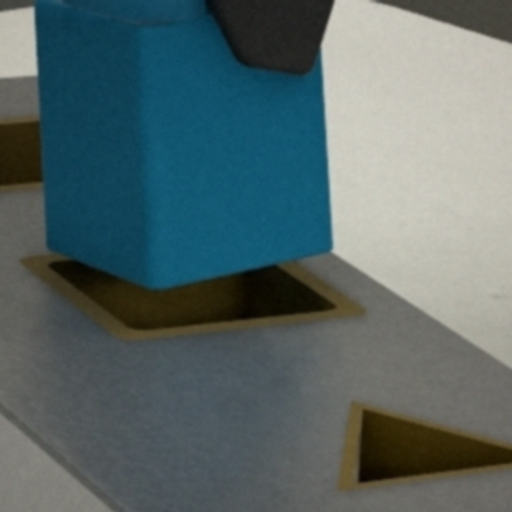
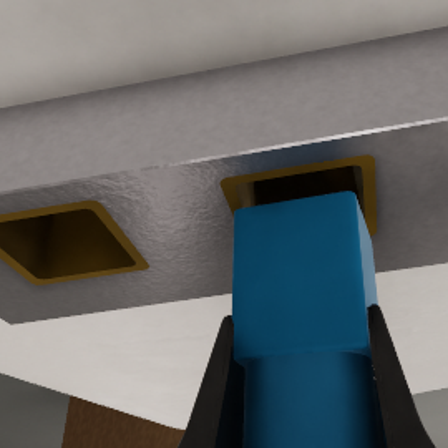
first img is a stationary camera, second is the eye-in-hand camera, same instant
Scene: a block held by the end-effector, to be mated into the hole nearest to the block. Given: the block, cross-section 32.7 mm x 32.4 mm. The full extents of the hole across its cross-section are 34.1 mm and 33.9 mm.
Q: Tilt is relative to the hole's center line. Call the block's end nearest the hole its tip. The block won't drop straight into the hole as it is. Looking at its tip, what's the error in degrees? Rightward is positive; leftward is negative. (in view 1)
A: +5°

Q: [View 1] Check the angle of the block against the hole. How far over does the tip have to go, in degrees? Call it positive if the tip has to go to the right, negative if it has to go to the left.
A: -5°

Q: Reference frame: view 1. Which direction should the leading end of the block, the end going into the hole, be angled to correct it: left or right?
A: left

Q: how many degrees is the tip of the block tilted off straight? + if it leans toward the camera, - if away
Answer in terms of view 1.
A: +2°

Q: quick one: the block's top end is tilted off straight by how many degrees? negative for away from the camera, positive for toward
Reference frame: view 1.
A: -2°
